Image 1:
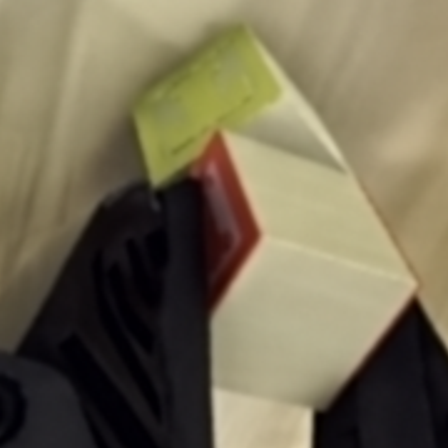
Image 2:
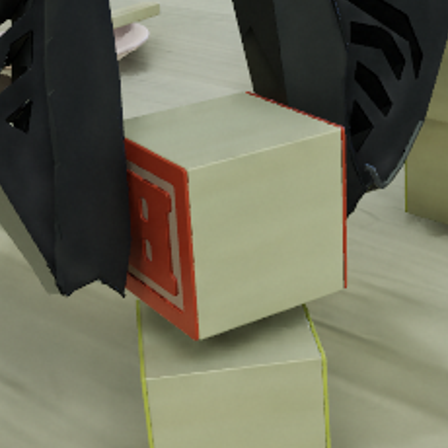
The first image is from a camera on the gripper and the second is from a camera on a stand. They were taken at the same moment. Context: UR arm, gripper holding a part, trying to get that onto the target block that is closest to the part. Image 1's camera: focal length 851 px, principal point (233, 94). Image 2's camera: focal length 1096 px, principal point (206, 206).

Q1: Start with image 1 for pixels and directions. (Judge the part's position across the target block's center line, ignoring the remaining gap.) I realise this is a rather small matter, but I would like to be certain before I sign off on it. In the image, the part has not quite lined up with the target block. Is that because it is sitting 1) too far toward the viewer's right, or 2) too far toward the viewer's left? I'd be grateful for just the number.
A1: 2
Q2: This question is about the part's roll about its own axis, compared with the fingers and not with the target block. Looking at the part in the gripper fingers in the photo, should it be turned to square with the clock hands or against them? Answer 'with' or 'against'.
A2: with
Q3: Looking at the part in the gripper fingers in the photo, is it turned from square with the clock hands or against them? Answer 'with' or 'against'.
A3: against
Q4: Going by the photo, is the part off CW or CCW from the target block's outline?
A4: It's off 26° CCW.
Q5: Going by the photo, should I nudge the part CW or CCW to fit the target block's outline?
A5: Nudge it 26° CW.
